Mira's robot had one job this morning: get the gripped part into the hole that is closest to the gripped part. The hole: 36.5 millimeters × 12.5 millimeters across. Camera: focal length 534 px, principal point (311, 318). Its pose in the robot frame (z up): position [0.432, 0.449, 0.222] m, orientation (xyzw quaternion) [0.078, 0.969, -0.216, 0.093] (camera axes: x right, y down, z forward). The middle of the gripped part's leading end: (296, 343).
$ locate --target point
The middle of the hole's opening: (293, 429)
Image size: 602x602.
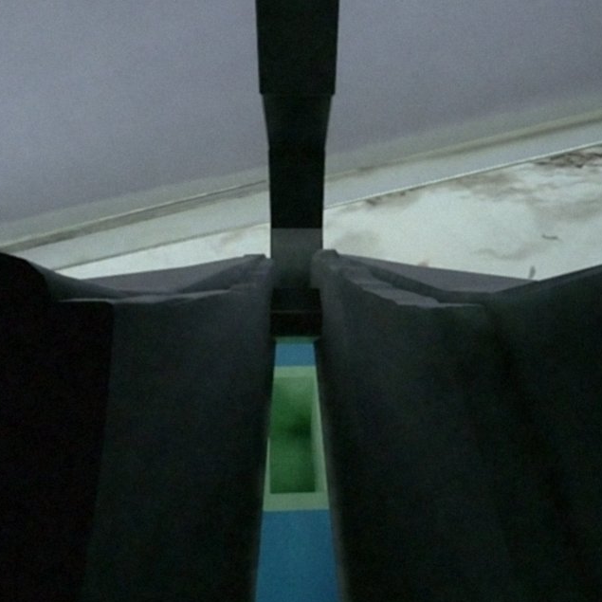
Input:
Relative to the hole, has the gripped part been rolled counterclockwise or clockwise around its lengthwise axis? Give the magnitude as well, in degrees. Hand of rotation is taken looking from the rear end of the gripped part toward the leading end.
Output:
2° clockwise

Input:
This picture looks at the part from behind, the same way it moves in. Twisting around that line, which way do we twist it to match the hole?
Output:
Counterclockwise.

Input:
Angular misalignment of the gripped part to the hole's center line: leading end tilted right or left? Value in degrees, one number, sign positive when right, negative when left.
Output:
1

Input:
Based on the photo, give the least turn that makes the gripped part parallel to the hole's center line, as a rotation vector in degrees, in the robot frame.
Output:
[0, -1, 0]

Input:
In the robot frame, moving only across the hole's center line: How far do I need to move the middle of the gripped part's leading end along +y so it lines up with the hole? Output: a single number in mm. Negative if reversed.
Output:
-8

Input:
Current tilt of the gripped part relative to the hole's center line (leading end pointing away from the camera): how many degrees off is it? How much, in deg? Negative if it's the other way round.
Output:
0

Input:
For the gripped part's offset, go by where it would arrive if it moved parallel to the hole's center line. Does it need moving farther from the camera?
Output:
Yes.

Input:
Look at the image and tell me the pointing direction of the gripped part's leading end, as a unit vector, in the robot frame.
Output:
[0.26, 0.41, -0.87]

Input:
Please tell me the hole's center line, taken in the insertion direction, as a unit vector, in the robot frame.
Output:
[0.28, 0.41, -0.87]

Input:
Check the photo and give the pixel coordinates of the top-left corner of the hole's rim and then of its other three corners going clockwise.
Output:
(269, 377), (313, 376), (324, 492), (269, 494)

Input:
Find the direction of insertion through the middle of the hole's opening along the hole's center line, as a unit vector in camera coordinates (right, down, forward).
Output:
[-0.04, 0.77, 0.64]

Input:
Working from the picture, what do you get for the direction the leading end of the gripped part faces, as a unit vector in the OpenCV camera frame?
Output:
[-0.02, 0.77, 0.64]

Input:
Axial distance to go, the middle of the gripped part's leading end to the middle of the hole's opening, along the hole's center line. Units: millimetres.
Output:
37 mm

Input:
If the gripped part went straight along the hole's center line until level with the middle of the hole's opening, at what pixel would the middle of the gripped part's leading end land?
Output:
(293, 458)
